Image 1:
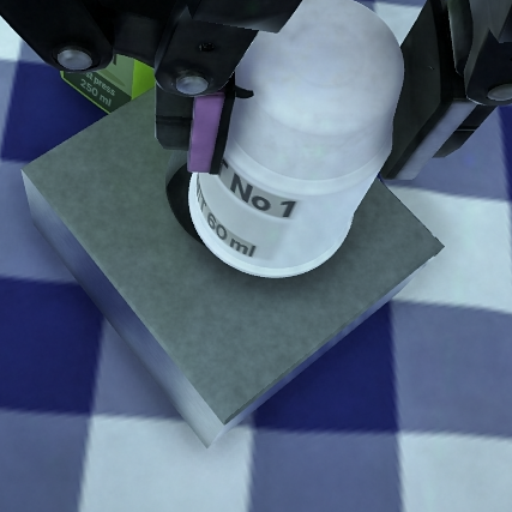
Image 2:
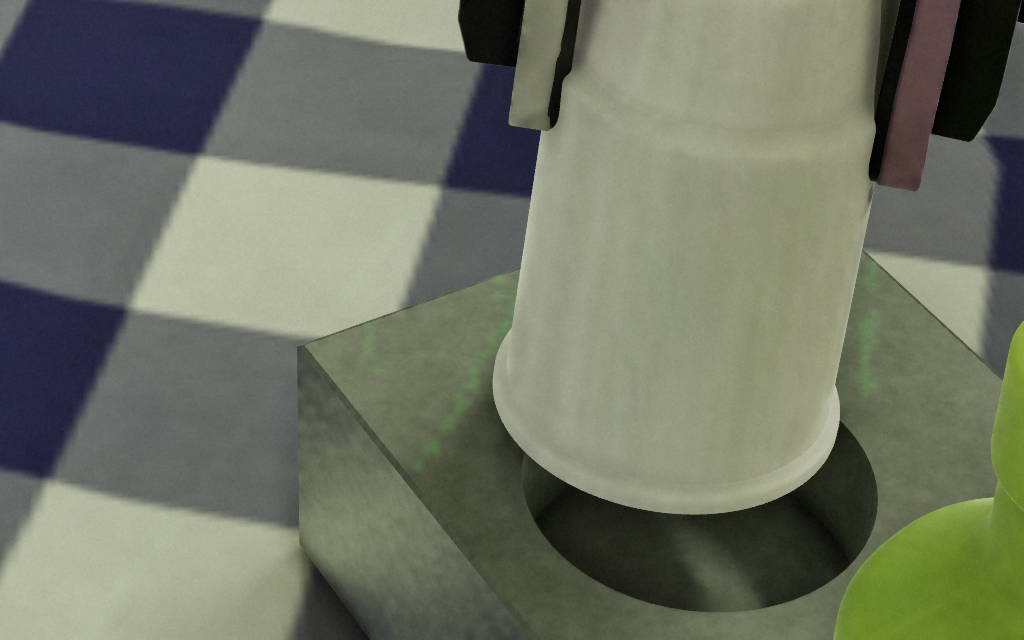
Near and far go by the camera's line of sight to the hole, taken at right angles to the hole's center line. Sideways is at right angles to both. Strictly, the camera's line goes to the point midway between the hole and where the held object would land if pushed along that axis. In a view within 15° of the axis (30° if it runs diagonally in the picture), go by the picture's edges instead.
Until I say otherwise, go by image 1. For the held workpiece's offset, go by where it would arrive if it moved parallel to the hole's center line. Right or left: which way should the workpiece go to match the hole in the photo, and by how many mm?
Left, 7.9 mm
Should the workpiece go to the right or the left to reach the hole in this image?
The left
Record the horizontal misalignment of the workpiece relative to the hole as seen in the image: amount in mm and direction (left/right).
7.9 mm right
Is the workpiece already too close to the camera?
Yes
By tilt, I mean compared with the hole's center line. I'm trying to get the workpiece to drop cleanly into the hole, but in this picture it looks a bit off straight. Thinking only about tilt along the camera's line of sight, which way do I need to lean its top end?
Away from the camera
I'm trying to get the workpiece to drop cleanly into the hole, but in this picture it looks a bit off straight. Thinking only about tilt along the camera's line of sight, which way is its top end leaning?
Toward the camera
